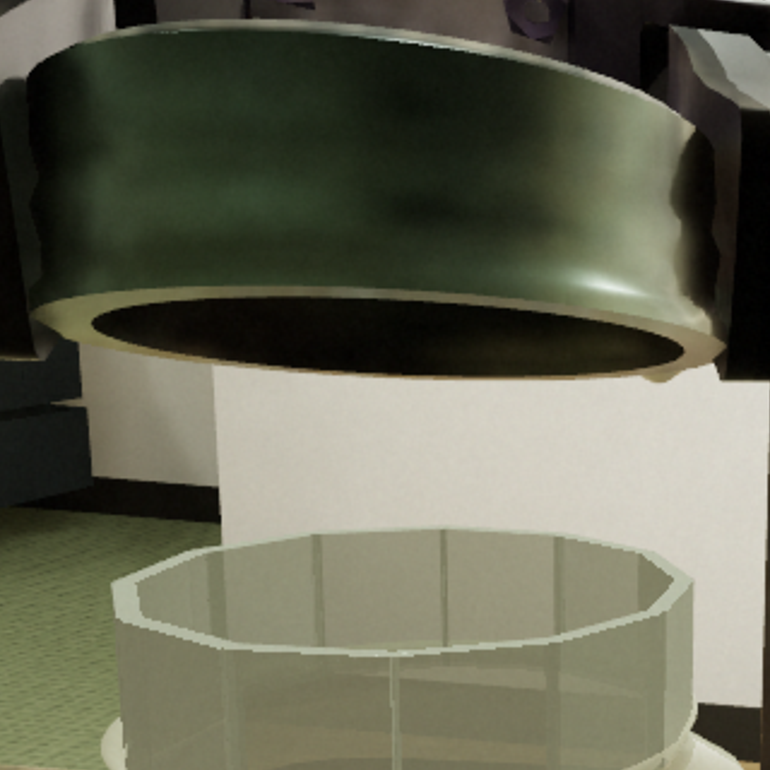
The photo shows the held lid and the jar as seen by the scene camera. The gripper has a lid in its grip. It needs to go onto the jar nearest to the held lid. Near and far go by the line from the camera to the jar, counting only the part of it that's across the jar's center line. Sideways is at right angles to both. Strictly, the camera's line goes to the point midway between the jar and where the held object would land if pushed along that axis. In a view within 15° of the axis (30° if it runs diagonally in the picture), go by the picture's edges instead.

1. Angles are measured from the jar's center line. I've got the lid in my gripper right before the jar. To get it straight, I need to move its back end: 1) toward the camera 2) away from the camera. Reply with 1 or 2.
1

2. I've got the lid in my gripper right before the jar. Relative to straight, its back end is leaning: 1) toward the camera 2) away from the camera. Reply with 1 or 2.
2
